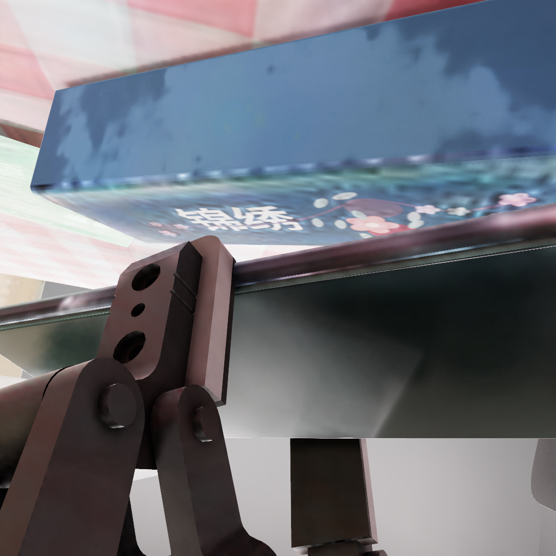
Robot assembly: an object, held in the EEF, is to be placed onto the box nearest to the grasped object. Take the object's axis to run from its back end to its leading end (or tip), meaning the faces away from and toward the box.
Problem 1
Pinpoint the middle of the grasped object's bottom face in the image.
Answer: (273, 353)
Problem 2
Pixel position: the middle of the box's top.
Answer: (296, 219)
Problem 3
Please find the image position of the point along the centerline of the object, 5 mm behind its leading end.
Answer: (269, 369)
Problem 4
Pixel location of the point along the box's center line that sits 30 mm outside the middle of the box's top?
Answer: (279, 325)
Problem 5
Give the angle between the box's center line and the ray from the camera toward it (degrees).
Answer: 72.0
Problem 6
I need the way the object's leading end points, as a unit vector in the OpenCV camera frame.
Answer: [0.20, -0.77, 0.60]
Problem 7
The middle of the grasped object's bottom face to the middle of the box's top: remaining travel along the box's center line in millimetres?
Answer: 37.4 mm
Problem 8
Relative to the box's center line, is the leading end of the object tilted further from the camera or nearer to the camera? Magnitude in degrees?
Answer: 25.8 degrees further
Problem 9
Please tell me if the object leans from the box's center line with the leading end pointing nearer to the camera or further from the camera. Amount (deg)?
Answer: 25.8 degrees further
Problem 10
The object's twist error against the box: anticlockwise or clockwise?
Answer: The twist error is anticlockwise.
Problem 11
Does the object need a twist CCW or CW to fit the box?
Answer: It needs a 2.9° twist CW.
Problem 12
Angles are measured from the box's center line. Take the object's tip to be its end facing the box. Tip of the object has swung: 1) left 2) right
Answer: 2
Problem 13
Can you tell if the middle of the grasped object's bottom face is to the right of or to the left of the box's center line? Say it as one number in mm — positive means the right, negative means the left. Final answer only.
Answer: -0.3
